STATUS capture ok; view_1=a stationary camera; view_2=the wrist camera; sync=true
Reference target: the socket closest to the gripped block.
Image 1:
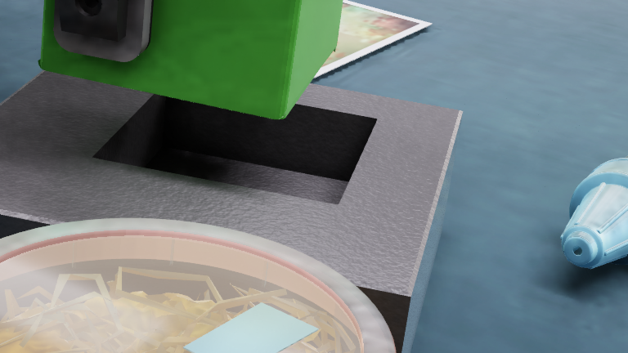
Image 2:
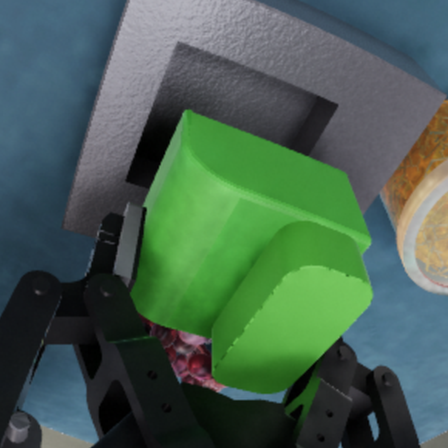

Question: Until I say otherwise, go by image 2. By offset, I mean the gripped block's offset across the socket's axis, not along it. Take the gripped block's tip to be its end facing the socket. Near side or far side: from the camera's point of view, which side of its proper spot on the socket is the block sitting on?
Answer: Far side
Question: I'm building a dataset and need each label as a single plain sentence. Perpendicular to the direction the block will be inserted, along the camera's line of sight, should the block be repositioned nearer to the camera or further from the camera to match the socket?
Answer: It should be repositioned nearer to the camera.
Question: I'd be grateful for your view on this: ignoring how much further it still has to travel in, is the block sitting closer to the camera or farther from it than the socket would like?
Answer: farther
